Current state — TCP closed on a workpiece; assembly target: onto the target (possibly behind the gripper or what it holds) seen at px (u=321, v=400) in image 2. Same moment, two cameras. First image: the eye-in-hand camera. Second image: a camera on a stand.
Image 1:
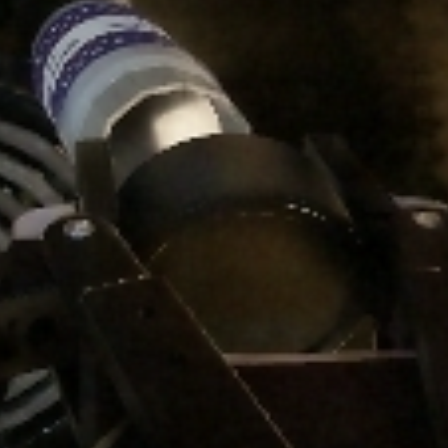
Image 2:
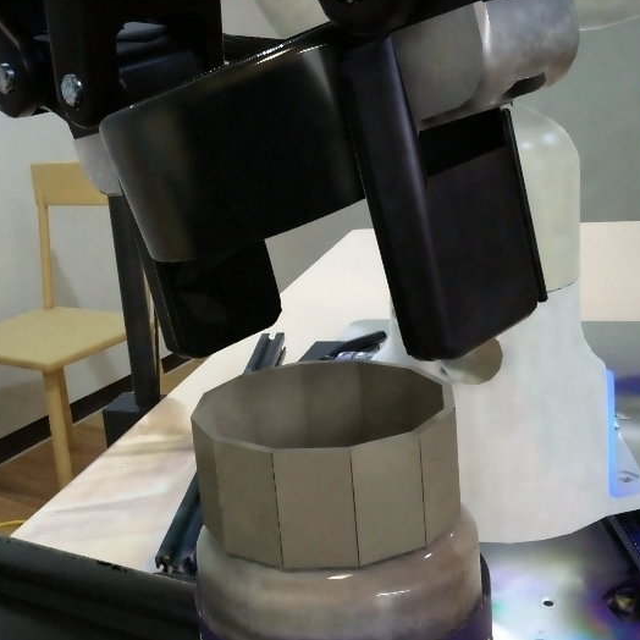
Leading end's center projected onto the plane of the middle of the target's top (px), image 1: (176, 170)
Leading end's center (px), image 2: (296, 201)
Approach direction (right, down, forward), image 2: [0.12, 0.97, 0.23]
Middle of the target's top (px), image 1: (174, 162)
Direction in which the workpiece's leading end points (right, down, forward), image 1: [-0.04, -0.47, 0.88]

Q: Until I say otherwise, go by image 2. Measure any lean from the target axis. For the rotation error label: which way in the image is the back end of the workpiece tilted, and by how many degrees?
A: Left, 14°

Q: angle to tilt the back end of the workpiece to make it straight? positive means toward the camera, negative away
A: -3°

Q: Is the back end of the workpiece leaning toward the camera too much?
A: Yes

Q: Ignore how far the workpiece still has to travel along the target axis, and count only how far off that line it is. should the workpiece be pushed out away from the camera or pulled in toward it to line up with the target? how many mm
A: pushed out away from the camera, 2 mm

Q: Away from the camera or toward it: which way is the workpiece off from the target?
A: toward
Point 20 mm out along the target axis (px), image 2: (310, 270)
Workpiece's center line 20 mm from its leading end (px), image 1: (241, 296)
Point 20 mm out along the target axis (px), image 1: (201, 196)

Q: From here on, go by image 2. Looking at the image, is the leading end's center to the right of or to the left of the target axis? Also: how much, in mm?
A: Left, 1 mm

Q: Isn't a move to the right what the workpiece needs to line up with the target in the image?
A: Yes
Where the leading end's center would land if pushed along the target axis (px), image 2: (315, 404)
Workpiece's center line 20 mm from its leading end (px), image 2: (248, 64)
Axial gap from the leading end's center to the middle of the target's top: 30 mm
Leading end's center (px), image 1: (220, 225)

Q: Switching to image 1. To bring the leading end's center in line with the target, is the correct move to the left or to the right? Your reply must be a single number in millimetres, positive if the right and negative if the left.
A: 0
